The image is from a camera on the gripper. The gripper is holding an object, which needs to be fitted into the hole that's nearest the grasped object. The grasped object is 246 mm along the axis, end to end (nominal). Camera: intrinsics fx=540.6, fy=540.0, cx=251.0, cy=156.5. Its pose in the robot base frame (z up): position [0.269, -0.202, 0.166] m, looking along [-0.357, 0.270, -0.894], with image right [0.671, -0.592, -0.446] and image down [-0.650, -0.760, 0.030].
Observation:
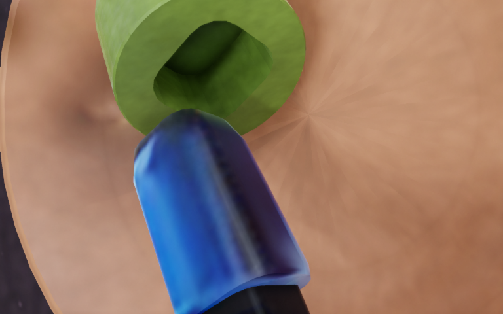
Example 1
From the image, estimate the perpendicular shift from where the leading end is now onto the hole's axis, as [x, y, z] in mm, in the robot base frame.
[11.3, -3.4, -6.8]
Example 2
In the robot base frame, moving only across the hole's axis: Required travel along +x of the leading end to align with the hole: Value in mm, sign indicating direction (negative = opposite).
11
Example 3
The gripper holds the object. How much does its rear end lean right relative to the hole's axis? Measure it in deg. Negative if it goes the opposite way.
1
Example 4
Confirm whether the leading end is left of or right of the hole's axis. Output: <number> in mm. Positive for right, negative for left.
-14
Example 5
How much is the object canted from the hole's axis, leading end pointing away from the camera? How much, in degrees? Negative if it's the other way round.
-11
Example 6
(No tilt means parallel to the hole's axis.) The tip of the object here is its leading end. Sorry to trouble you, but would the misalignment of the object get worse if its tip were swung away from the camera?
No
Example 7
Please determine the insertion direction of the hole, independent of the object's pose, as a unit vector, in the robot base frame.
[0.00, 0.90, -0.45]
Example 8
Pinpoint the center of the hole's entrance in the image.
(214, 75)
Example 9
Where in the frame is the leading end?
(180, 134)
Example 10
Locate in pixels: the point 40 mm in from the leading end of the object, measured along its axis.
(242, 288)
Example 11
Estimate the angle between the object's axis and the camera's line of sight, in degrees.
56°
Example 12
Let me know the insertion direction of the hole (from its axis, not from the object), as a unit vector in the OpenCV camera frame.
[-0.33, -0.69, 0.64]
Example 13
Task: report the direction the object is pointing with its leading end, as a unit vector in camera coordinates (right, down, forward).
[-0.38, -0.79, 0.49]
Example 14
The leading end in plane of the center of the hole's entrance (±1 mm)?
no
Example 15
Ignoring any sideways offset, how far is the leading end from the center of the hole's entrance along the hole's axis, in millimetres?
16 mm
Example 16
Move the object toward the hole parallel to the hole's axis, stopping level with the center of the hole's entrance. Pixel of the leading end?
(164, 94)
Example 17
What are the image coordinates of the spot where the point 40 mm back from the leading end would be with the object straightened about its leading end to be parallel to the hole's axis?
(232, 275)
